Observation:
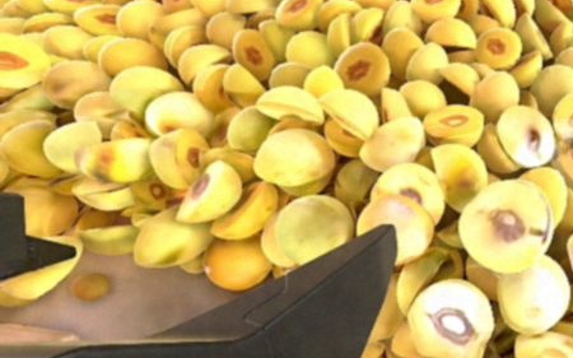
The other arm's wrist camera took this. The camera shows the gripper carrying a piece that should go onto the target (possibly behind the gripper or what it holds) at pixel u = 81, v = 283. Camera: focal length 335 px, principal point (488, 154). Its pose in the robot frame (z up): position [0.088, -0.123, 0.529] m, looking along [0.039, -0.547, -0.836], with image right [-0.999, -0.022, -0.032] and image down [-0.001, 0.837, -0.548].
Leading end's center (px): (52, 266)
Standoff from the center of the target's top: 35 mm
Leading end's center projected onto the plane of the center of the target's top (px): (88, 275)
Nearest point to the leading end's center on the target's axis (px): (43, 275)
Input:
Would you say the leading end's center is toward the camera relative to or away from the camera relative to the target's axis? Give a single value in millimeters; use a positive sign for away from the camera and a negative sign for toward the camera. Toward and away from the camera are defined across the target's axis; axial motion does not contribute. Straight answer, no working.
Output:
-1
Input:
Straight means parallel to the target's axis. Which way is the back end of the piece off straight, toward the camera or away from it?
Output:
Away from the camera, by 14.2°.
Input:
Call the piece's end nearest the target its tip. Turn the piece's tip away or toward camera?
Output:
away
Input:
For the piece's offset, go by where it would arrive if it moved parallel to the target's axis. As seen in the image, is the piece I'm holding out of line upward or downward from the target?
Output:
upward
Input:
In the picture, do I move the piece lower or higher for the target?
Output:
Move it lower in the picture.
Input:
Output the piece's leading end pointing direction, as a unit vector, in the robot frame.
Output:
[-0.24, 0.05, -0.97]
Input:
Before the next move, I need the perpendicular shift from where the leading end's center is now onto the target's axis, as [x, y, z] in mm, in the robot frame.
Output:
[2.5, 8.6, 0.0]
